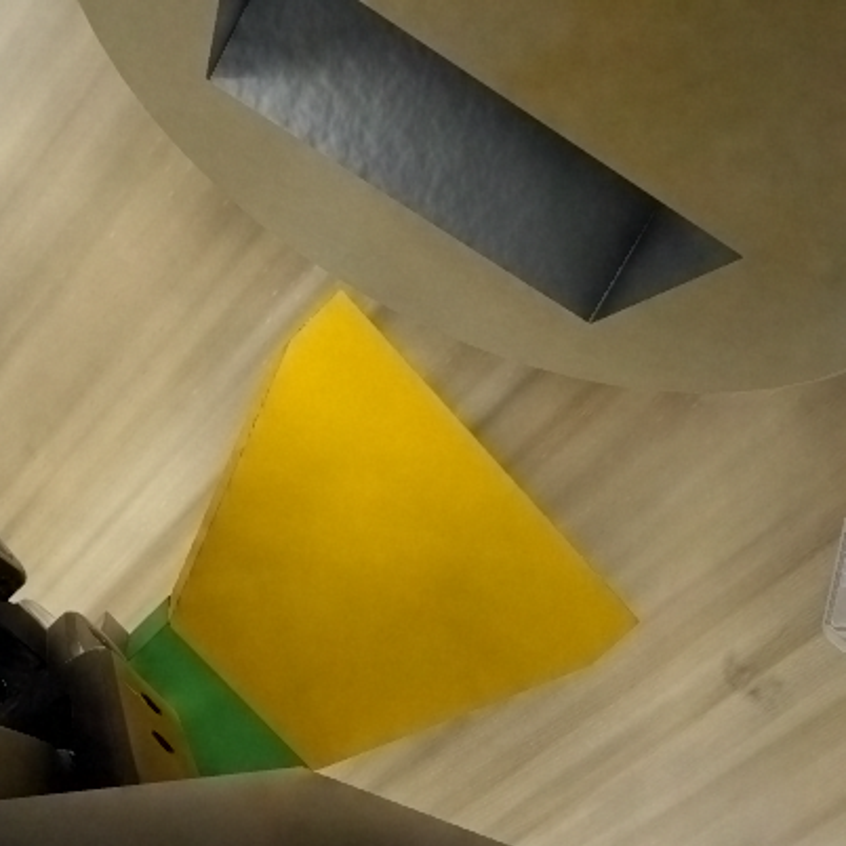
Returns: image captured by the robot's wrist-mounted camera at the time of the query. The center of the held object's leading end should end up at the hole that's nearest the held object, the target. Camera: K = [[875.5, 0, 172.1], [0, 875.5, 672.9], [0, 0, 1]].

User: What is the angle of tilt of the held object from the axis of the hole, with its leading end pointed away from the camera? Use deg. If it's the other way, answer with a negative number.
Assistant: -1
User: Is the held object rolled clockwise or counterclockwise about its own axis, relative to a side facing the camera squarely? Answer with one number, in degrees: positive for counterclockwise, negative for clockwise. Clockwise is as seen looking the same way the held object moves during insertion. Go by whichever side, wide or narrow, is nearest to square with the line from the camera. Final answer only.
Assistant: -12
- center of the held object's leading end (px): [461, 463]
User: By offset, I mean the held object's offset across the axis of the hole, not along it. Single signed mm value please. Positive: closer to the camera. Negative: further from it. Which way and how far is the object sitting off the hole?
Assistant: -28.5
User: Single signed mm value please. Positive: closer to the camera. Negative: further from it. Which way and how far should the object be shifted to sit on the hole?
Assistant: 28.5
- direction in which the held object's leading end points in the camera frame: [0.71, -0.69, -0.16]
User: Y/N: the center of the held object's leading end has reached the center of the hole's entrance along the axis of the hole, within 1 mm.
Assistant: no
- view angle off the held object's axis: 77 degrees
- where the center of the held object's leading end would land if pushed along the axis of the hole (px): [545, 319]
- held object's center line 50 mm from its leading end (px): [232, 681]
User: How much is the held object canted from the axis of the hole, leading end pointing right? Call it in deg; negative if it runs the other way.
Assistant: 16
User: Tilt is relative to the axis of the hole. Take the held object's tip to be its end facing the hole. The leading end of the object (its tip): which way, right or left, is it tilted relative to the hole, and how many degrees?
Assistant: Right, 16°
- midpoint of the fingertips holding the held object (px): [149, 733]
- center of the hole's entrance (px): [444, 158]
